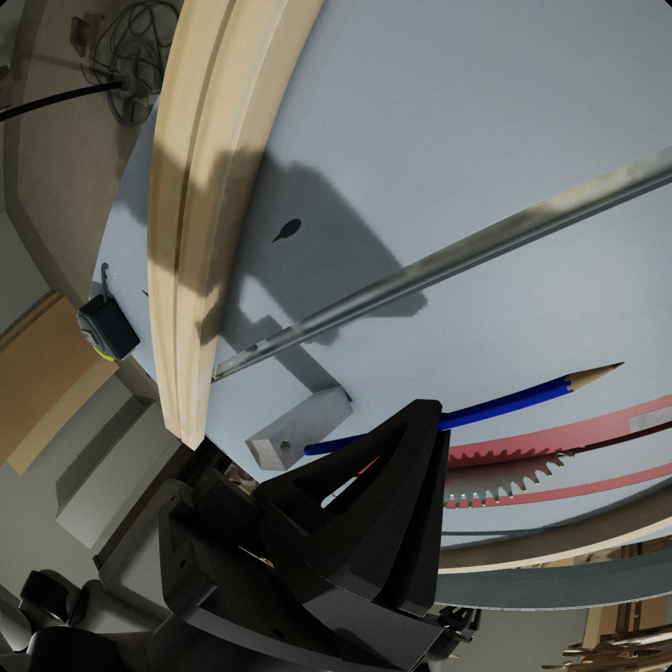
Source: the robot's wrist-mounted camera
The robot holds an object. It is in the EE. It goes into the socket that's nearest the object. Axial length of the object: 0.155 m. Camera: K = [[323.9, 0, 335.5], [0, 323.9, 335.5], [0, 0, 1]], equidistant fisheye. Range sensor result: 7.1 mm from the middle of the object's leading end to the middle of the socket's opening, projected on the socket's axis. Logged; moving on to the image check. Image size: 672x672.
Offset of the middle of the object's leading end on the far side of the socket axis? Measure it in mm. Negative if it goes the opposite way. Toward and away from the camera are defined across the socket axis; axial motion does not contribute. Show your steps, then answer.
Leading end at (306,450), socket at (286,447)
Gap along the axis ≈ 7.1 mm
Pushed straight in, it lands at (298,451)
Its miss has a component of 12.2 px to the far side
Scale that way ≈ 1.41 px/mm
Offset = 12.2 / 1.41 = 8.7 mm
Answer: 8.7

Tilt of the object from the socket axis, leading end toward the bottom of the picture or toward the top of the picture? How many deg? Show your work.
Leading end at (306,450)
50 mm back along its center line: (376,438)
If it were straight, that would be at (378,445)
The difference has a component of 7.3 px toward the top of the picture
At about 2.19 px/mm, that's 7.3 / 2.19 = 3.3 mm
Its tail end leans asin(3.3 / 50) = 4° that way, so its leading end points toward the bottom of the picture
Answer: 4 degrees down

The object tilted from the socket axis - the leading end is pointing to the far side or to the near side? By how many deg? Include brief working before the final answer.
If it were straight, the object would be seen about 40° from end-on
It's seen about 39° from end-on
Its tail end leans 40 - 39 = 1° to the near side, so its leading end points to the far side
Answer: 1 degree to the far side

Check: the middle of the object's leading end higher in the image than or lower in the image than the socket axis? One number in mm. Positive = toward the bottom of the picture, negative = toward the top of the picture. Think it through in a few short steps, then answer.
Leading end at (306,450), socket at (286,447)
Gap along the axis ≈ 7.1 mm
Pushed straight in, it lands at (298,451)
Its miss has a component of 4.7 px toward the bottom of the picture
Scale that way ≈ 1.75 px/mm
Offset = 4.7 / 1.75 = 2.7 mm
Answer: 2.7

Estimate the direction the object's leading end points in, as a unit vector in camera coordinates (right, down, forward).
[-0.68, 0.36, 0.64]
